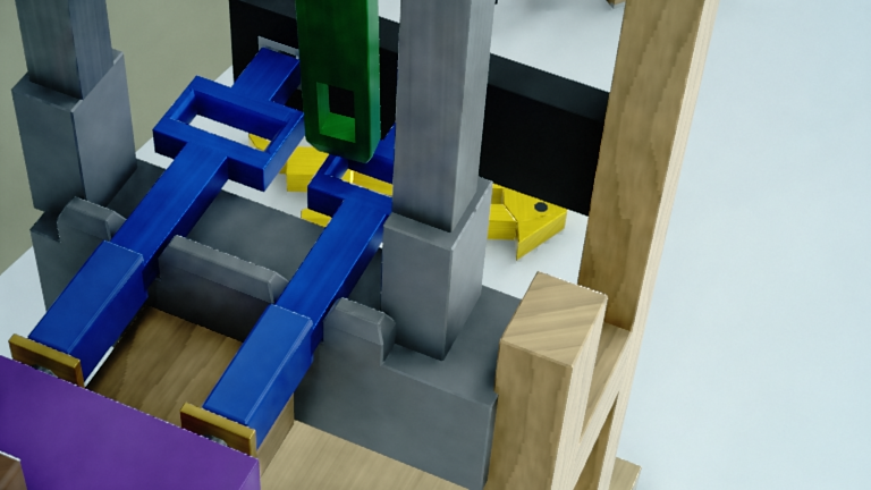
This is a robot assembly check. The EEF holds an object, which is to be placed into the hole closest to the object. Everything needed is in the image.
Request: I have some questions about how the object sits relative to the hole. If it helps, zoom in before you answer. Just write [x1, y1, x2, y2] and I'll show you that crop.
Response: [190, 0, 480, 290]
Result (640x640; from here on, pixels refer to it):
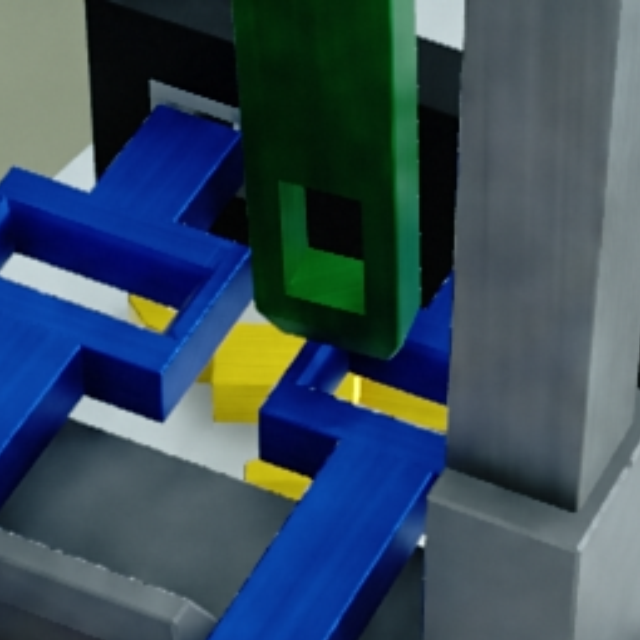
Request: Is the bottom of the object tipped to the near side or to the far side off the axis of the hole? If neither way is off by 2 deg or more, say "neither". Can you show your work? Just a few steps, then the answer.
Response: If it were straight, the object would be seen about 45° from end-on
It's seen about 39° from end-on
Its rear end leans 45 - 39 = 6° to the near side, so its bottom points to the far side
So: far side
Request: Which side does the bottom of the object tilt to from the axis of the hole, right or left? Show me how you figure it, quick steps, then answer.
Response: Bottom at (338, 338)
30 mm back along its center line: (326, 72)
If it were straight, that would be at (342, 45)
The difference has a component of 14.2 px left
At about 14.03 px/mm, that's 14.2 / 14.03 = 1.0 mm
Its rear end leans asin(1.0 / 30) = 2° that way, so its bottom points right
So: right
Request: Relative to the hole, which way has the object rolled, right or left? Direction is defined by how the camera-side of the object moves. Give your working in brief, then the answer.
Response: Across its bottom, its midline runs from (277, 322) to (400, 355)
Matched to the hole, that would run from (280, 318) to (398, 359)
So it's rolled about 6° right
So: right
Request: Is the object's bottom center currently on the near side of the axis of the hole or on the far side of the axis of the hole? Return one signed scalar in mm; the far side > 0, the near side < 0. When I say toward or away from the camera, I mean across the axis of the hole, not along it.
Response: 3.5
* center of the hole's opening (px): (429, 388)
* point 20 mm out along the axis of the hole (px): (436, 200)
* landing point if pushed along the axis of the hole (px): (338, 354)
